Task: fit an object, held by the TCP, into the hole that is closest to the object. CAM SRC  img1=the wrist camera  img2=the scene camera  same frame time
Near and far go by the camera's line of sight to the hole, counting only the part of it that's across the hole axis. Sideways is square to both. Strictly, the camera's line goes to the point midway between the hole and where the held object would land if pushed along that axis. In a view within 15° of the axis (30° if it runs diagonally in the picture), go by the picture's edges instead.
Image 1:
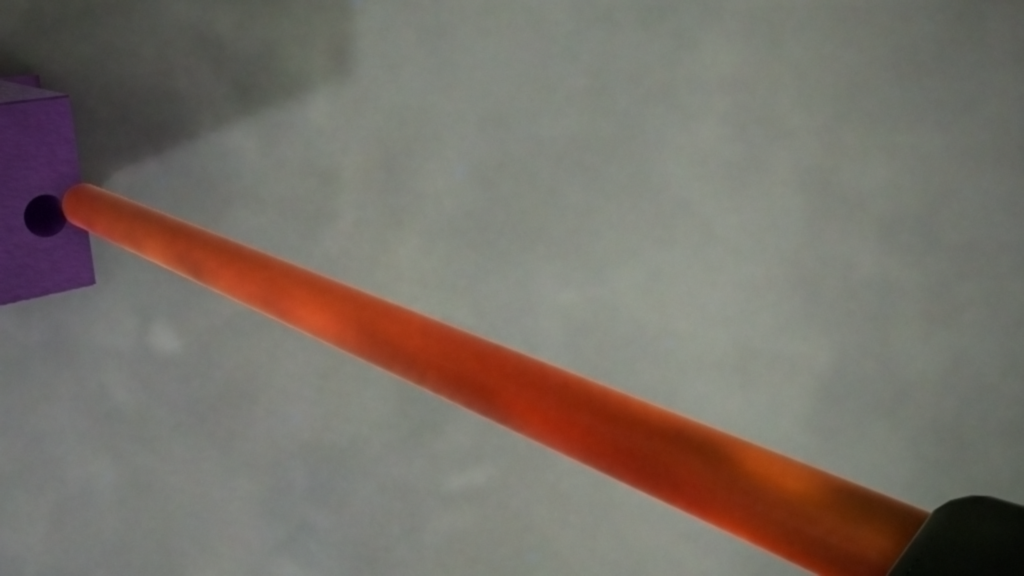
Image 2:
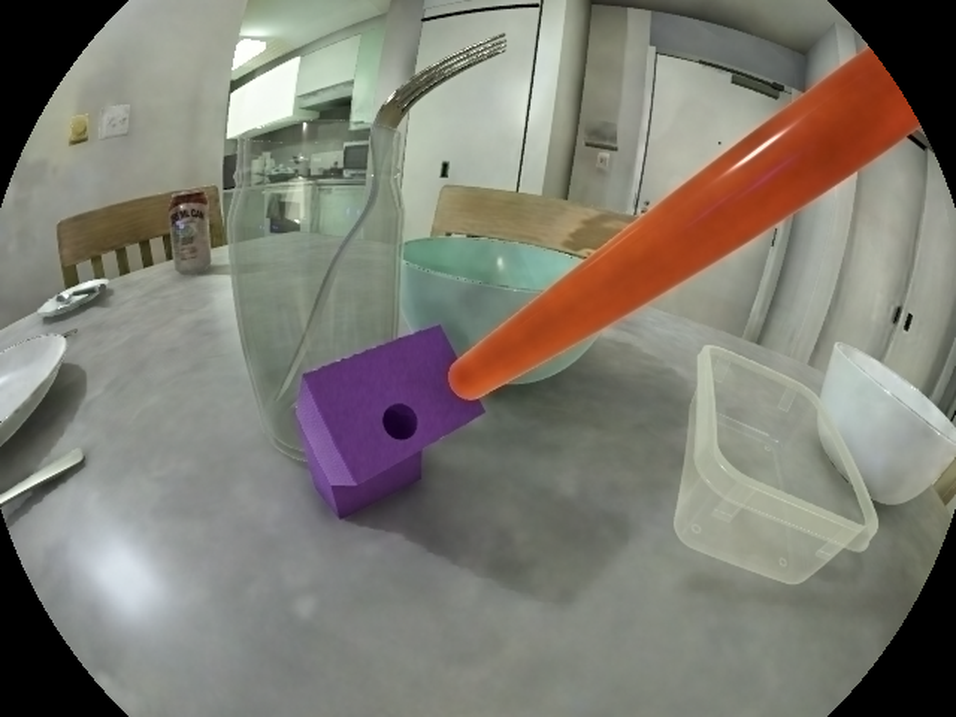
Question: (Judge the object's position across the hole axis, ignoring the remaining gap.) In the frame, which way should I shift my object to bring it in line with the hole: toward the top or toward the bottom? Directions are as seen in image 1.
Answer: bottom

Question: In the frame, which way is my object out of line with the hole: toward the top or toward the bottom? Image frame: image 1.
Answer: top

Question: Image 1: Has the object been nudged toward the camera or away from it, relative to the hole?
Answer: Toward it

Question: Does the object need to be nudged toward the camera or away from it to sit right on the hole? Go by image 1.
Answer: Away from it

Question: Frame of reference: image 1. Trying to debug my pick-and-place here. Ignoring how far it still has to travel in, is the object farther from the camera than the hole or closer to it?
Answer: Closer
